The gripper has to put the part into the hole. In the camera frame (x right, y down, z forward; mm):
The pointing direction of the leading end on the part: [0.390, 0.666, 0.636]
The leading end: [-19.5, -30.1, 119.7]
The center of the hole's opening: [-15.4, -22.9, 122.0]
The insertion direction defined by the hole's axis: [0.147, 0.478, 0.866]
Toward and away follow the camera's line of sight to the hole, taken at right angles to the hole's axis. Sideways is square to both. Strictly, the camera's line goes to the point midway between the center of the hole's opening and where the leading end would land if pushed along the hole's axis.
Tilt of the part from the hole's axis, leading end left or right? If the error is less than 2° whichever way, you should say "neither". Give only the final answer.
Right
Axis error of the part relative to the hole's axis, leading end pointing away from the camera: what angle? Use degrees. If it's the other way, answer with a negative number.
-21
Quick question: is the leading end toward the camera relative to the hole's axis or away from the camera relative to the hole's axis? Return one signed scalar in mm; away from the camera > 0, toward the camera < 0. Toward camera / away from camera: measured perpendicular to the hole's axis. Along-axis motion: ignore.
6.0
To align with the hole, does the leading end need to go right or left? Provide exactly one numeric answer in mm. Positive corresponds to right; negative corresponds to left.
1.2
